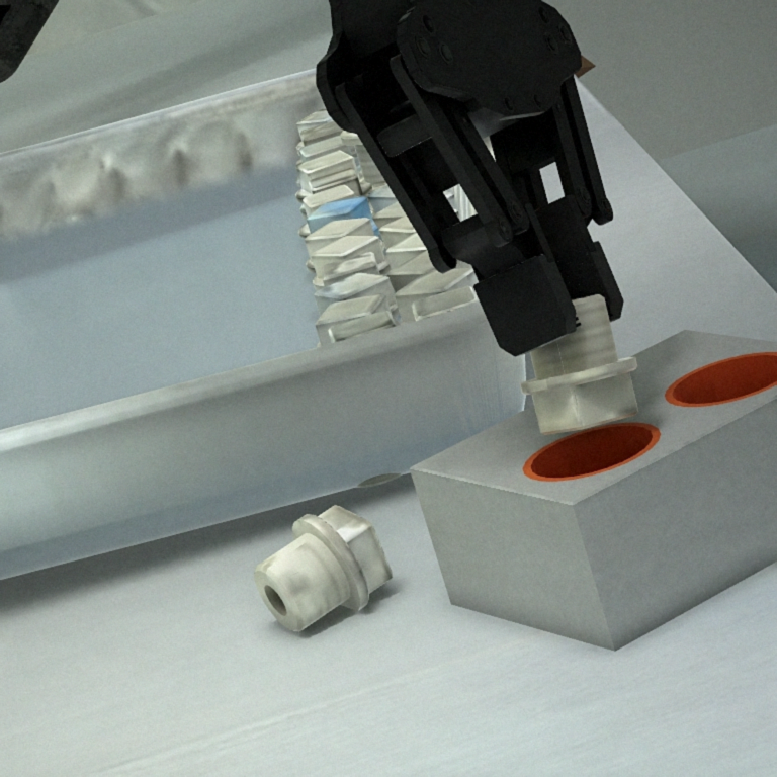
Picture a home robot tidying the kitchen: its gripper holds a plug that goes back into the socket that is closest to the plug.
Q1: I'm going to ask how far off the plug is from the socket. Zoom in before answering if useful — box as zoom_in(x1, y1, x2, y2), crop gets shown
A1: zoom_in(480, 290, 750, 560)
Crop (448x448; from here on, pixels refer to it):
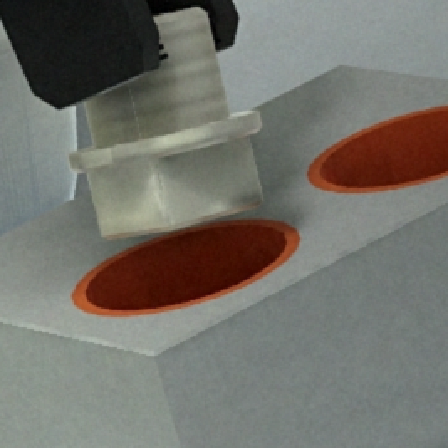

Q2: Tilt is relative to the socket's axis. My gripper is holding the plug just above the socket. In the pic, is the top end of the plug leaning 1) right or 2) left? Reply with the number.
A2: 1

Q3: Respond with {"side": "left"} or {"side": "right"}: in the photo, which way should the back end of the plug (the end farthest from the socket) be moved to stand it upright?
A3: {"side": "left"}

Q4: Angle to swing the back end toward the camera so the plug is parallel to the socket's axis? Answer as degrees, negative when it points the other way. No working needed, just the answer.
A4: 15

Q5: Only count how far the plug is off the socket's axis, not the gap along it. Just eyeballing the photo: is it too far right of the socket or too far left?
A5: It's too far right.

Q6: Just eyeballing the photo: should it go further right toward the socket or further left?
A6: It should go further left.

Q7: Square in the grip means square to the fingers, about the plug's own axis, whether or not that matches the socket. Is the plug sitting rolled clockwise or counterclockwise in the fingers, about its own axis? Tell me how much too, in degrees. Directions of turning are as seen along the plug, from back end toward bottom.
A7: 30 degrees clockwise
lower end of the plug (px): (183, 223)
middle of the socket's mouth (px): (185, 267)
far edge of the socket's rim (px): (176, 235)
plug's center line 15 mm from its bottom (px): (159, 118)
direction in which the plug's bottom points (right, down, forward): [0.23, 0.97, 0.03]
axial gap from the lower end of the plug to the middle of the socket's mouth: 6.0 mm
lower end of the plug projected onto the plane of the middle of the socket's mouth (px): (194, 262)
